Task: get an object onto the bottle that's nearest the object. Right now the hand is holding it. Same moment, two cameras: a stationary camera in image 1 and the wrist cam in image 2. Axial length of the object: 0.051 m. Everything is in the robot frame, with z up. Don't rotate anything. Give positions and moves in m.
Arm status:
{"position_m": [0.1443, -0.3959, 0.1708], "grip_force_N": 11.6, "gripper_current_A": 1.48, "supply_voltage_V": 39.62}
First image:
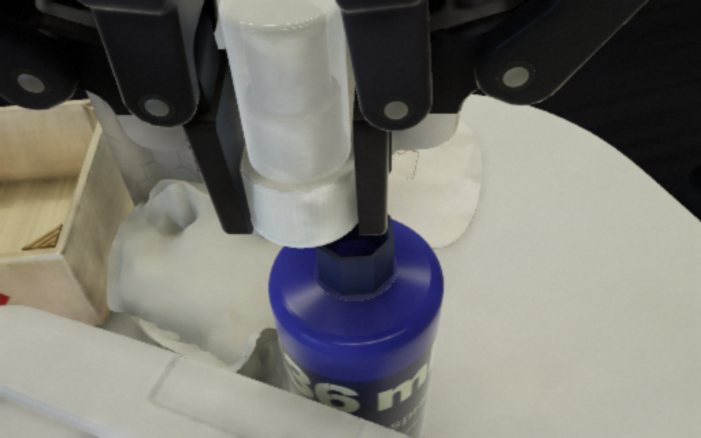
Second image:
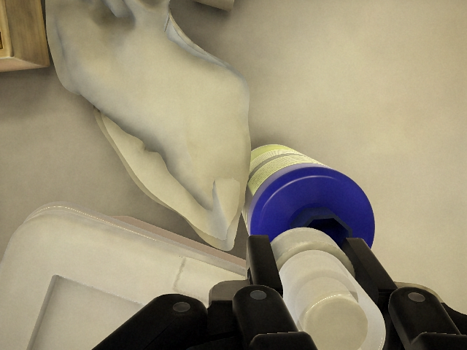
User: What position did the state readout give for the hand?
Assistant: [0.1443, -0.3959, 0.1708]

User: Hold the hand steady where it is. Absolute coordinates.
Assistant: [0.1443, -0.3959, 0.1708]
